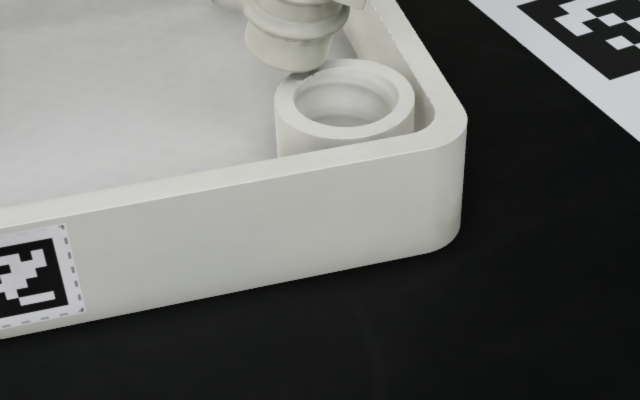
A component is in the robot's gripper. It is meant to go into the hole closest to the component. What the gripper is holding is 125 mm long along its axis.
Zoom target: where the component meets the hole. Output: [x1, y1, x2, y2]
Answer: [40, 0, 420, 380]
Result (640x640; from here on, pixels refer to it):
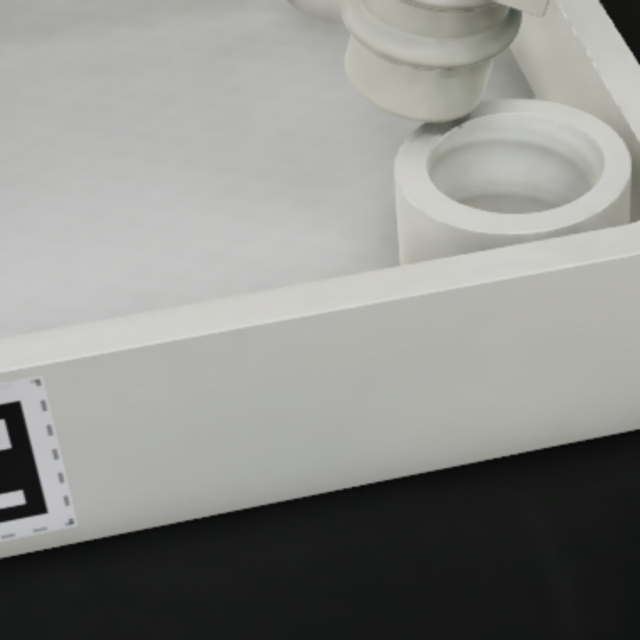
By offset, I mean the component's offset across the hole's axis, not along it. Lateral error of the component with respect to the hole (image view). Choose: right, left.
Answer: Left
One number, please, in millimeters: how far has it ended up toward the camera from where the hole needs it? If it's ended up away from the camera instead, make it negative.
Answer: -14.1 mm
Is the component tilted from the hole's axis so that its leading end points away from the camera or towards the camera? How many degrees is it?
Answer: away, 4°
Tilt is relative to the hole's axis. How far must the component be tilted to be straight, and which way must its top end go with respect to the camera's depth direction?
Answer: 4 degrees, top end away from the camera
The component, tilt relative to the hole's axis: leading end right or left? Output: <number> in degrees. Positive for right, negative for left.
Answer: -16
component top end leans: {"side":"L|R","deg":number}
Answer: {"side":"R","deg":16}
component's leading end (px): (412, 81)
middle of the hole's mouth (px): (515, 162)
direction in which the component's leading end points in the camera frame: [-0.25, 0.71, 0.66]
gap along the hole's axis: 4.8 mm
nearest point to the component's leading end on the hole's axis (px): (515, 133)
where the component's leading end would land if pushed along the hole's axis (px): (413, 110)
